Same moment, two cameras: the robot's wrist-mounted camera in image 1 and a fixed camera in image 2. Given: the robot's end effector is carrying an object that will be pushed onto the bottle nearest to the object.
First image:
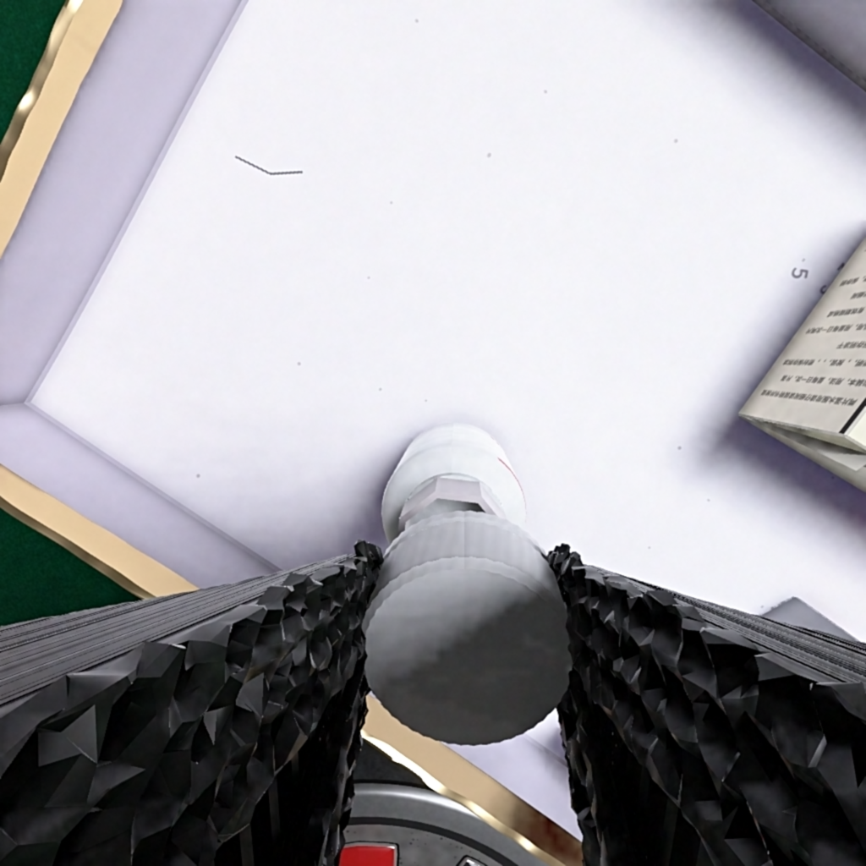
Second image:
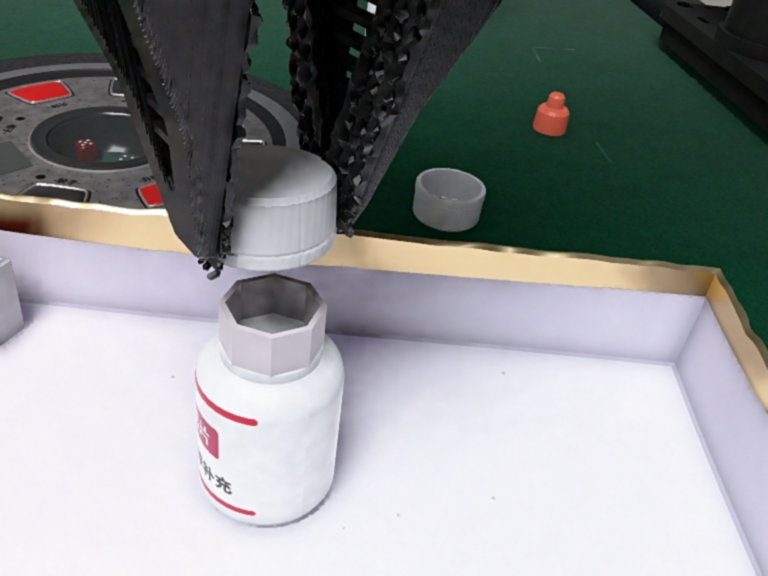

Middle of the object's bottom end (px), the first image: (465, 593)
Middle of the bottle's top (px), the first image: (452, 547)
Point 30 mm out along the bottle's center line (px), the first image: (448, 634)
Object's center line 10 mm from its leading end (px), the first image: (465, 634)
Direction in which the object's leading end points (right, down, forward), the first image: [0.07, -0.24, 0.97]
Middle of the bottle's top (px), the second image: (273, 303)
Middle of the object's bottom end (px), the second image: (265, 236)
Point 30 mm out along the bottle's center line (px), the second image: (277, 188)
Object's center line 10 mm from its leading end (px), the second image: (265, 193)
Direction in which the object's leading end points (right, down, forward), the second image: [-0.07, 0.85, 0.52]
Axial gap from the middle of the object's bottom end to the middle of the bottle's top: 18.9 mm
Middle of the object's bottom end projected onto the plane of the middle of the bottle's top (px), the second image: (263, 307)
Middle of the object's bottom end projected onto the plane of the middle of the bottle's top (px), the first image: (464, 546)
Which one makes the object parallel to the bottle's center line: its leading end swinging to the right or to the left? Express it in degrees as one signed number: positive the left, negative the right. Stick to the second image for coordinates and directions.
2
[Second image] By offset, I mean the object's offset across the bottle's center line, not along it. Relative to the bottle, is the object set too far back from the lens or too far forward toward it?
Too far forward toward the lens, 1.3 mm.
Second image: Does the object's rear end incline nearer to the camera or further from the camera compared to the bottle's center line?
Further
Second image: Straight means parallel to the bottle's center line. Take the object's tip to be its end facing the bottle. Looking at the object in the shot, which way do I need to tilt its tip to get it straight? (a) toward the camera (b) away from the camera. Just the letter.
b
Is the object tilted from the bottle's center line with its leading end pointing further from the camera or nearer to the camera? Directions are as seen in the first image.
Nearer
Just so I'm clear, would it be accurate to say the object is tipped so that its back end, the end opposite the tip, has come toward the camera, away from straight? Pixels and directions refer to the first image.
No
